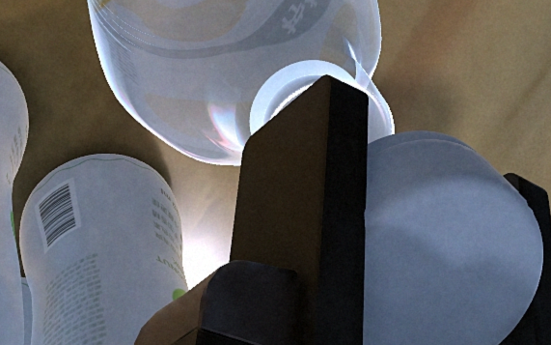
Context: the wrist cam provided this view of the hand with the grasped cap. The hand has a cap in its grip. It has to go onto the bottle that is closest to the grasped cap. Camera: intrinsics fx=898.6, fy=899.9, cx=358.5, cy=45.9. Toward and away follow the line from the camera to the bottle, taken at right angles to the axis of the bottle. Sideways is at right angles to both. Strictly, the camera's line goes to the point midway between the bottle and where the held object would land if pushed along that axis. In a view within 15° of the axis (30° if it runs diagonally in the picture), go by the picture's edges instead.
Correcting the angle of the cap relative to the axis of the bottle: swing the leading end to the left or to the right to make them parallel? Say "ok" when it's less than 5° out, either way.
ok
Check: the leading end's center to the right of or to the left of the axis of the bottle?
Right
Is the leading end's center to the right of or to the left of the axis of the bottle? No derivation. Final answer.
Right
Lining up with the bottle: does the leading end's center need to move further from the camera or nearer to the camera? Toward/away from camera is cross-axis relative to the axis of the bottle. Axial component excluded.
Nearer
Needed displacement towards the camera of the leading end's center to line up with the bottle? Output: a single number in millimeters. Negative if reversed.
1.7
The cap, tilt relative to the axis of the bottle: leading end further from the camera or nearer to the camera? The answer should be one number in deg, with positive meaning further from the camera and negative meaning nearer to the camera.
1
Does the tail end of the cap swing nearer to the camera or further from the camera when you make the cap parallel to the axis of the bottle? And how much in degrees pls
Further, 1°
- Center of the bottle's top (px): (327, 142)
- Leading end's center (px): (402, 227)
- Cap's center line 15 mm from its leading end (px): (446, 283)
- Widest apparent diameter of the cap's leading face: 213 px
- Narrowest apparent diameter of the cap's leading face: 173 px
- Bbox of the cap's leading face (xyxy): [300, 129, 497, 320]
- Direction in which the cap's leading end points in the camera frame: [-0.33, -0.29, 0.90]
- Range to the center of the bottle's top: 15.3 cm
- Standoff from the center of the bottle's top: 29.0 mm
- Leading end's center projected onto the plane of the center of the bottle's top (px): (340, 144)
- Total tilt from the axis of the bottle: 1°
